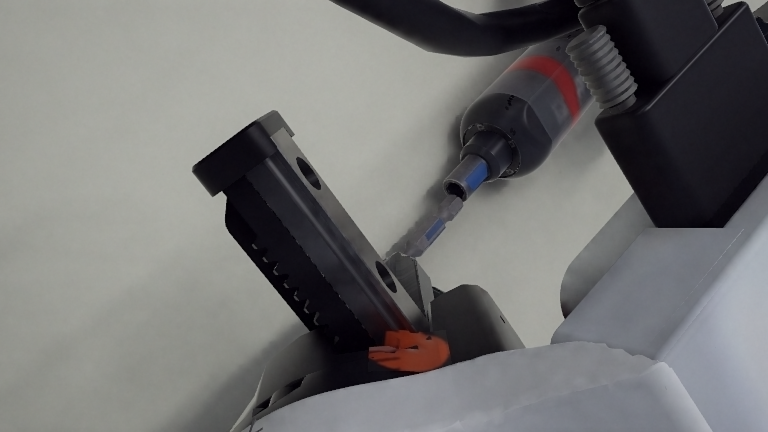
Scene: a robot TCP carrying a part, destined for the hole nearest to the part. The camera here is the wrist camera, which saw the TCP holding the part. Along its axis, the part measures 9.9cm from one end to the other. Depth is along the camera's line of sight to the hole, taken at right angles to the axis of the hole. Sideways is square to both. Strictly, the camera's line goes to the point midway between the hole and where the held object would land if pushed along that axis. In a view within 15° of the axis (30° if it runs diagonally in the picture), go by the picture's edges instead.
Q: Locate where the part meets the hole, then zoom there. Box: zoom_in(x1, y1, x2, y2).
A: zoom_in(400, 170, 500, 270)
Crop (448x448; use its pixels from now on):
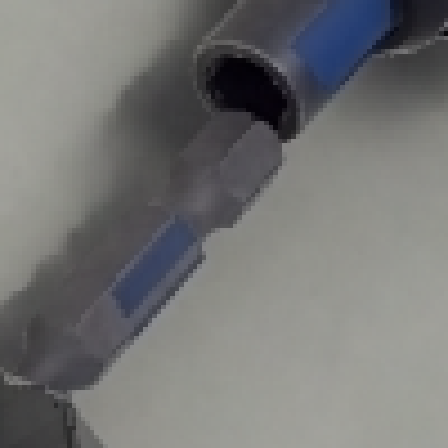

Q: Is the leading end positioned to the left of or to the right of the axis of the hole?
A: Right

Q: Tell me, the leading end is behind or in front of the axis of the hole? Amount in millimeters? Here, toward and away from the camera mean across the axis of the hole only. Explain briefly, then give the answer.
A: Leading end at (252, 138), hole at (246, 94)
Gap along the axis ≈ 1.5 mm
Pushed straight in, it lands at (263, 127)
Its miss has a component of 13.0 px away from the viewer
Scale that way ≈ 7.95 px/mm
Offset = 13.0 / 7.95 = 1.6 mm
Final answer: 1.6 mm behind

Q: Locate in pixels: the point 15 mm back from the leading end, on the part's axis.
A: (144, 260)

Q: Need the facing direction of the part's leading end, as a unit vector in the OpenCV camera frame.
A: [0.60, -0.61, 0.52]

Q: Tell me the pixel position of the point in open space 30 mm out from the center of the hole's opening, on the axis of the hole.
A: (18, 345)

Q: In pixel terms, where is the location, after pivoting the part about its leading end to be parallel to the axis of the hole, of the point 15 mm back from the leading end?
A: (144, 260)
